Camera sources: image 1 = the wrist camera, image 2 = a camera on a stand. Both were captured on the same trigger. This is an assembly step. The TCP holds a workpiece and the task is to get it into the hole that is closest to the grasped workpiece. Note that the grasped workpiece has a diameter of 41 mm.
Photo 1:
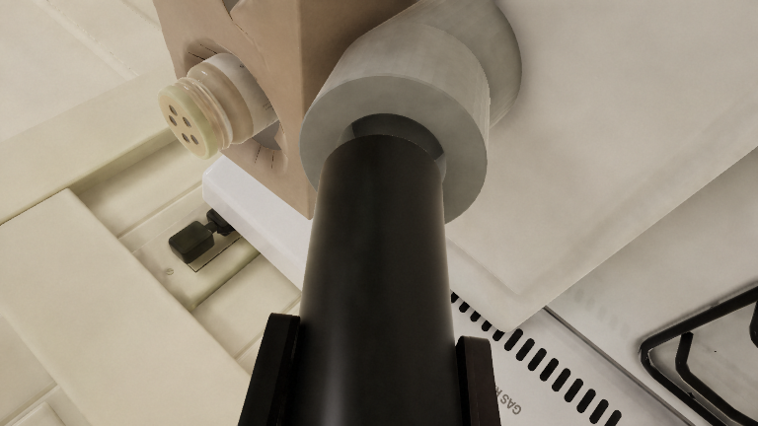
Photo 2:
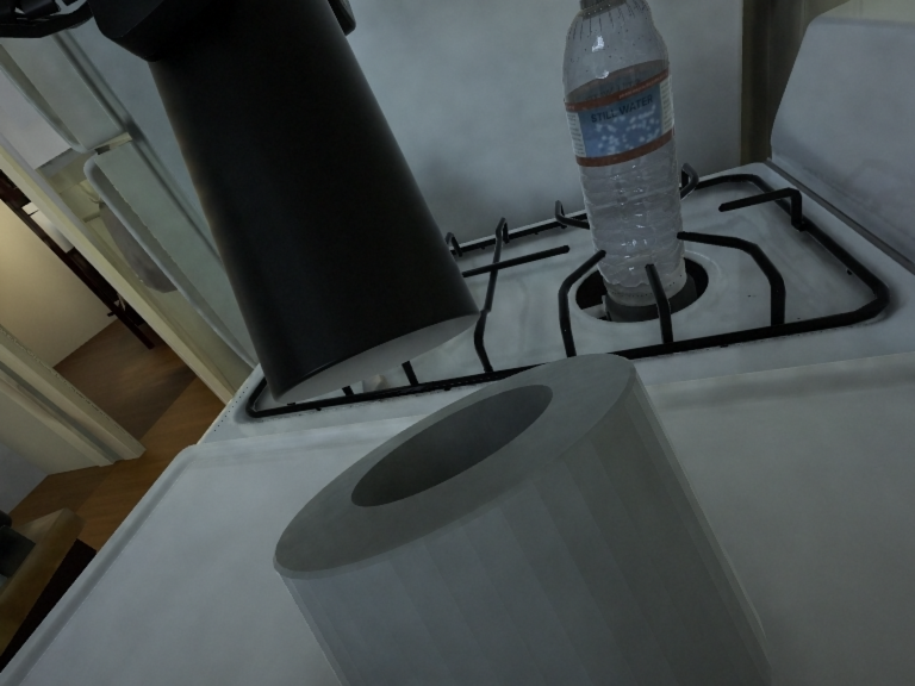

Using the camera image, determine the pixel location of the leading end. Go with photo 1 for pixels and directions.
[380, 184]
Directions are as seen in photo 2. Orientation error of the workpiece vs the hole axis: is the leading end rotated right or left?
left
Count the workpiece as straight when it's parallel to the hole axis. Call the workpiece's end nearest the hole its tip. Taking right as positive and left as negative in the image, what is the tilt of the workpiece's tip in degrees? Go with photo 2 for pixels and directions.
-4°
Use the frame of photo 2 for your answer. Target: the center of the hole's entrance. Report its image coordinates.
[451, 437]
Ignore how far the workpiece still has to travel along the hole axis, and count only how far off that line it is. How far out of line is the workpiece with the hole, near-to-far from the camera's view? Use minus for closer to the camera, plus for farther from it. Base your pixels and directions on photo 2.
+1.5 mm
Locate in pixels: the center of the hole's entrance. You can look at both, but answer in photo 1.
[389, 163]
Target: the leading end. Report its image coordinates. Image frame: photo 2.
[384, 361]
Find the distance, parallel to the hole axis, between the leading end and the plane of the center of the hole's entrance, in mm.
18.8 mm
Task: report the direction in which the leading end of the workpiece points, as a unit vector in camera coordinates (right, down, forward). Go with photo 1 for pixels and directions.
[0.03, -0.68, 0.73]
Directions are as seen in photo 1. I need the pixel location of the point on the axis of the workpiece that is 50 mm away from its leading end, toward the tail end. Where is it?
[374, 305]
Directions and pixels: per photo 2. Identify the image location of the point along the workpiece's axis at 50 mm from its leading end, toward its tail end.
[287, 137]
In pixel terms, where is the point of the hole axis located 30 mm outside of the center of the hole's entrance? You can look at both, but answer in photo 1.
[373, 216]
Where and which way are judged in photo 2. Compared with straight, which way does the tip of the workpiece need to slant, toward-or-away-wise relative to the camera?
Away from the camera
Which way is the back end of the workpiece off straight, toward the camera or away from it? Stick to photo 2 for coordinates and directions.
Away from the camera, by 8°.
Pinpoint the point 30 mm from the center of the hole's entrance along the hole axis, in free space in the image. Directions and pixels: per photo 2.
[377, 298]
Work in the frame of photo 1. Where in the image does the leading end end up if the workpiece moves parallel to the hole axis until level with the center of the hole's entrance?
[390, 153]
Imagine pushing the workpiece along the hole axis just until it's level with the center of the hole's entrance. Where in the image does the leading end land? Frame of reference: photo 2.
[430, 447]
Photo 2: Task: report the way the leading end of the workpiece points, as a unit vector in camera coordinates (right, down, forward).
[0.41, 0.91, -0.10]
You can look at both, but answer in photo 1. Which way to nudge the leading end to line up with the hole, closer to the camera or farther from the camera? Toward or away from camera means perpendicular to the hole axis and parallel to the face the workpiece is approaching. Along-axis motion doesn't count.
farther
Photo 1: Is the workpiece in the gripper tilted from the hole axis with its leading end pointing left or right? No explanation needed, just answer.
left
